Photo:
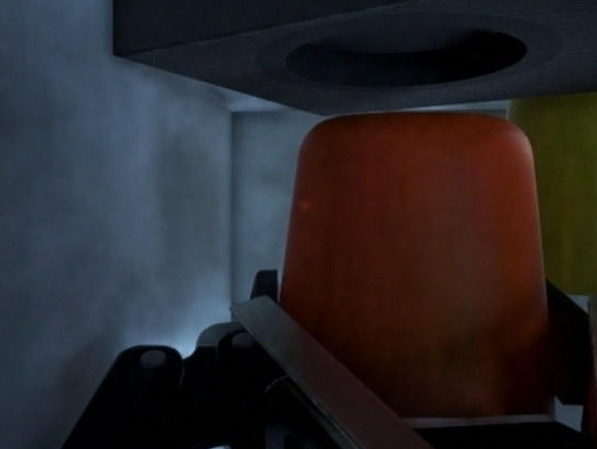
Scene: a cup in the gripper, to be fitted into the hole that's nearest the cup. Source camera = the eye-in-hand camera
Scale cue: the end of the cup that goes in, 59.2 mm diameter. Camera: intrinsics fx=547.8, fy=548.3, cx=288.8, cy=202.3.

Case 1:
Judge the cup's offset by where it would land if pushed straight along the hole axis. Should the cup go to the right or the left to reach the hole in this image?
The left
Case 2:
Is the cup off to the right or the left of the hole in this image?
The right
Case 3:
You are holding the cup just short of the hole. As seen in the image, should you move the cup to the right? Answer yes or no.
No
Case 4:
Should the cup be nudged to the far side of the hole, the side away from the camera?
No
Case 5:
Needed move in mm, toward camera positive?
4 mm
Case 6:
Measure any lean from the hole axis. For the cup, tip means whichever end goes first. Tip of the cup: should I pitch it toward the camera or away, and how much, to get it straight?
Away, 4°
